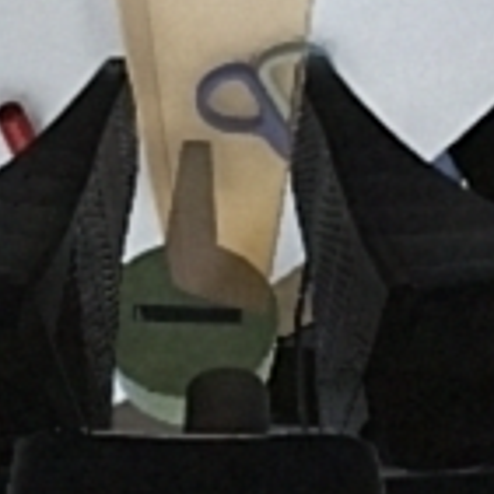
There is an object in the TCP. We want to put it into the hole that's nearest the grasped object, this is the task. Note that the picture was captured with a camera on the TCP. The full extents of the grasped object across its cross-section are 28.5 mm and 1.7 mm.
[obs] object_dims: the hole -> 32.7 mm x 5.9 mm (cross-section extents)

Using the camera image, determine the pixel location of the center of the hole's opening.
[187, 314]
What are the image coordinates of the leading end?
[218, 299]
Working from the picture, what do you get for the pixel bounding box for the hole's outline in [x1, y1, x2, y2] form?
[136, 304, 237, 323]
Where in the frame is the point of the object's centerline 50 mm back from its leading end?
[216, 234]
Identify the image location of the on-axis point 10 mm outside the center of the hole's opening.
[186, 302]
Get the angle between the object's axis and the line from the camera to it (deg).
18 degrees
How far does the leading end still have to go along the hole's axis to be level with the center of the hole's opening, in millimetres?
Hard to tell at this size: probably 8 to 31 mm. A closer look would help.
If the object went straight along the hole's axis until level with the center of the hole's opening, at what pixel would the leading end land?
[218, 324]
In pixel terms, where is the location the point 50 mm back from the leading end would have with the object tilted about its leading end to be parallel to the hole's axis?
[218, 211]
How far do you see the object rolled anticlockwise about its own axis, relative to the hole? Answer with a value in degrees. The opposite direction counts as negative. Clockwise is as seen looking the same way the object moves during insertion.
-18
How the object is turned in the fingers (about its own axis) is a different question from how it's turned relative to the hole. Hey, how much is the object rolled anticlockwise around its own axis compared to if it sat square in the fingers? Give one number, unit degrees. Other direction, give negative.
-19
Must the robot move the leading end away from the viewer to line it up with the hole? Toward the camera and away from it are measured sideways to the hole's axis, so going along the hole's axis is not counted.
yes
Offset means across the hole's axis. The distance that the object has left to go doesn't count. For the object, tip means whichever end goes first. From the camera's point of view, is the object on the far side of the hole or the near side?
The near side
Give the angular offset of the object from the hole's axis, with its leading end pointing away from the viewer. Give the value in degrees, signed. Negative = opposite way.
7
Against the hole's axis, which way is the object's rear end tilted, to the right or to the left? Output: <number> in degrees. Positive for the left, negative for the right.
1
